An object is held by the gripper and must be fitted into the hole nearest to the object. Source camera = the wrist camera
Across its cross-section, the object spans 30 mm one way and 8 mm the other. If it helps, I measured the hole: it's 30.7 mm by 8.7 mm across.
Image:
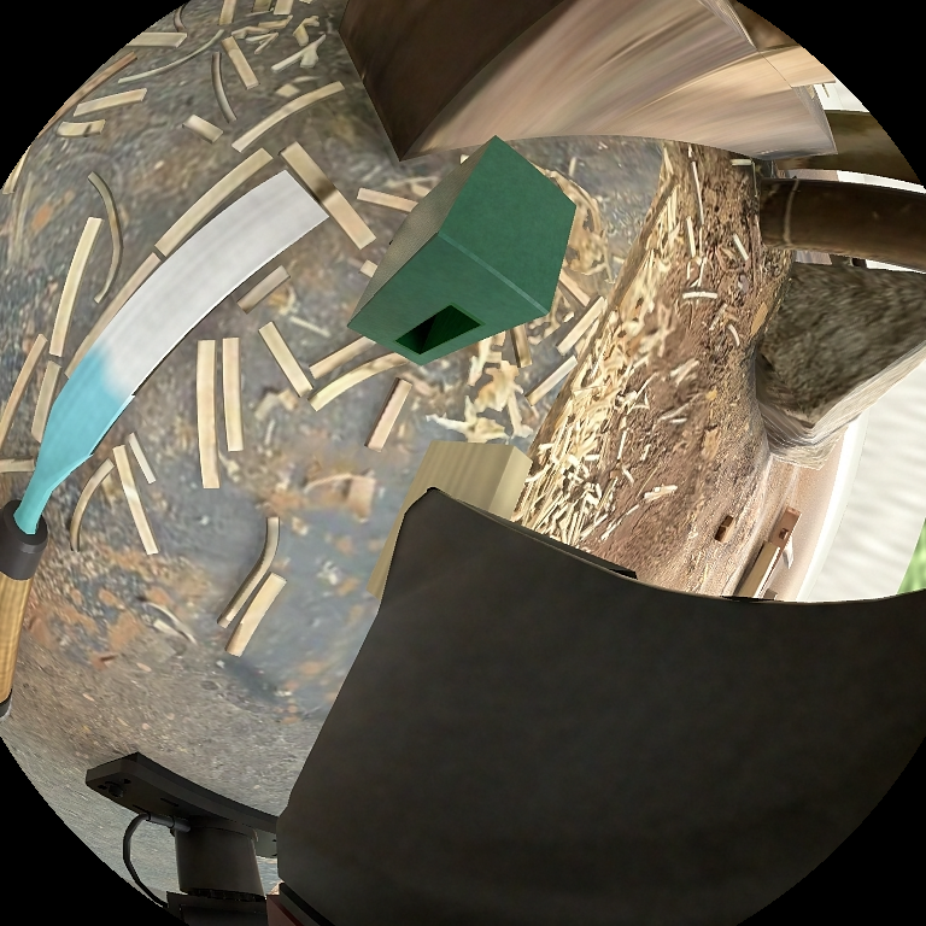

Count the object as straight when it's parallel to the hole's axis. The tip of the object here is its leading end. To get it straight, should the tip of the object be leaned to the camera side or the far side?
Lean it 4° to the camera side.
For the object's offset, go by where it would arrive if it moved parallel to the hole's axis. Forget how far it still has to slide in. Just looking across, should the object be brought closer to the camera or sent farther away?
closer
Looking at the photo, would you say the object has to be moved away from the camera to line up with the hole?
No
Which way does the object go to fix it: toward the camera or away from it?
Toward the camera, 5.1 mm.
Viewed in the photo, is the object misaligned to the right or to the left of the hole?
Right
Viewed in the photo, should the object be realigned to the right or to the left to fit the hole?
Left
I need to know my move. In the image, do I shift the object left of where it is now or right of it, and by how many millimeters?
Left of it, 20.4 mm
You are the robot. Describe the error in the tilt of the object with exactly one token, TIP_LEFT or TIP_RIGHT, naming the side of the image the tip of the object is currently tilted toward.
TIP_RIGHT
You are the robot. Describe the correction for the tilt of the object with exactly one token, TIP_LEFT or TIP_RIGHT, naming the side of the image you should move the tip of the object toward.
TIP_LEFT
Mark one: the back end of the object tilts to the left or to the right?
left
